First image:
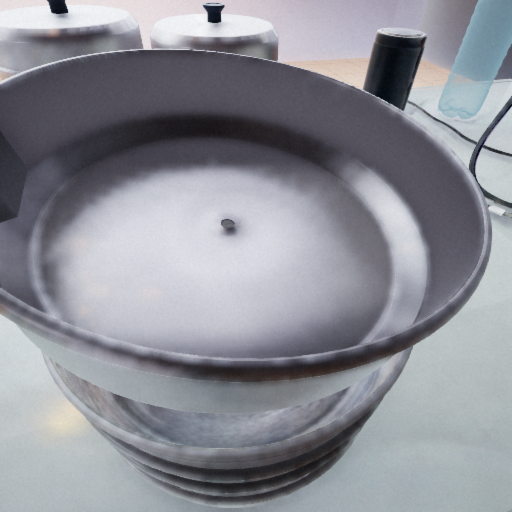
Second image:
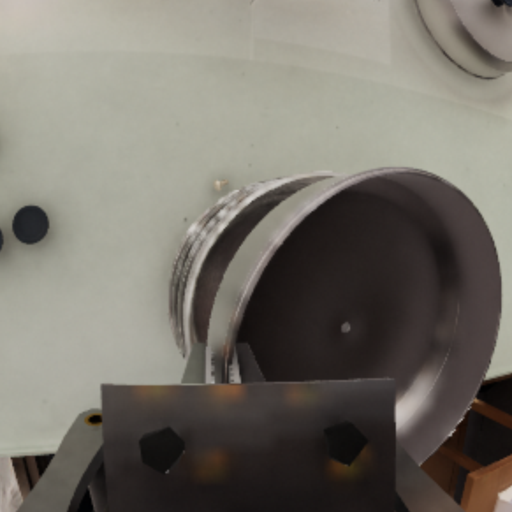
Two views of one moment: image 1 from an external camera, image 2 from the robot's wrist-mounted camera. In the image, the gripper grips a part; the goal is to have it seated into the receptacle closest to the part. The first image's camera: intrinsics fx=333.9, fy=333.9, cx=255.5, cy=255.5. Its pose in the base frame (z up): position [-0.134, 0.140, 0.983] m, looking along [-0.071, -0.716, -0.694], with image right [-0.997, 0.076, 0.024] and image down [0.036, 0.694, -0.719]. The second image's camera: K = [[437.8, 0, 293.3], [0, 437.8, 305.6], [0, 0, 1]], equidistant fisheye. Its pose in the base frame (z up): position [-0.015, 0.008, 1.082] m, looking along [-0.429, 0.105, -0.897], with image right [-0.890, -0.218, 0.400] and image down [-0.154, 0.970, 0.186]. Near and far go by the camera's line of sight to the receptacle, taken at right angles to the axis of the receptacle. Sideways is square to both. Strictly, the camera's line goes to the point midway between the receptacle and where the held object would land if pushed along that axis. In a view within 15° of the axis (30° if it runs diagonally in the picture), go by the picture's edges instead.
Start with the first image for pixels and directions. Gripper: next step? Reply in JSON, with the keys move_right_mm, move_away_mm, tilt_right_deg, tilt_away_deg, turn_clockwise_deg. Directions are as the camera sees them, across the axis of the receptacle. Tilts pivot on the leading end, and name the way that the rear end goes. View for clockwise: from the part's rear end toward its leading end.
{"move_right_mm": 2.2, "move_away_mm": 0.4, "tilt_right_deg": -6, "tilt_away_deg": 3, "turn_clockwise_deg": 0}

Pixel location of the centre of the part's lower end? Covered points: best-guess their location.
(227, 226)

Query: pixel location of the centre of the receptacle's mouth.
(233, 258)

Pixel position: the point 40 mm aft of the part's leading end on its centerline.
(237, 132)

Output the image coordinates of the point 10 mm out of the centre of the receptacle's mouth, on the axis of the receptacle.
(233, 241)

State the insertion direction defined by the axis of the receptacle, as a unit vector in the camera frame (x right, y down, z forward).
[-0.02, 0.72, 0.69]

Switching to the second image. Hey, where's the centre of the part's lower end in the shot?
(344, 326)

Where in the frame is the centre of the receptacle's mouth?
(330, 318)

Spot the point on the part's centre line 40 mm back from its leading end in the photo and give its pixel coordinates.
(397, 353)

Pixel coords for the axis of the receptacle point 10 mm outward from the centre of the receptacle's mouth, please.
(339, 322)

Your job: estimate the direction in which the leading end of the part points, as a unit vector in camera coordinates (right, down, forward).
[-0.49, -0.26, 0.84]

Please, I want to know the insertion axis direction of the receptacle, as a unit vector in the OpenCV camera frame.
[-0.40, -0.19, 0.90]

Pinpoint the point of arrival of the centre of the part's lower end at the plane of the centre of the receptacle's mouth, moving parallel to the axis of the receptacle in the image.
(326, 318)

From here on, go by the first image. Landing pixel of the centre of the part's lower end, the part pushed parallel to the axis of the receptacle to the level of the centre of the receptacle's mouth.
(228, 259)

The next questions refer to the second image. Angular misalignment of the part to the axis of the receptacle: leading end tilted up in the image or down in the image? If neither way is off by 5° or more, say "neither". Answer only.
neither
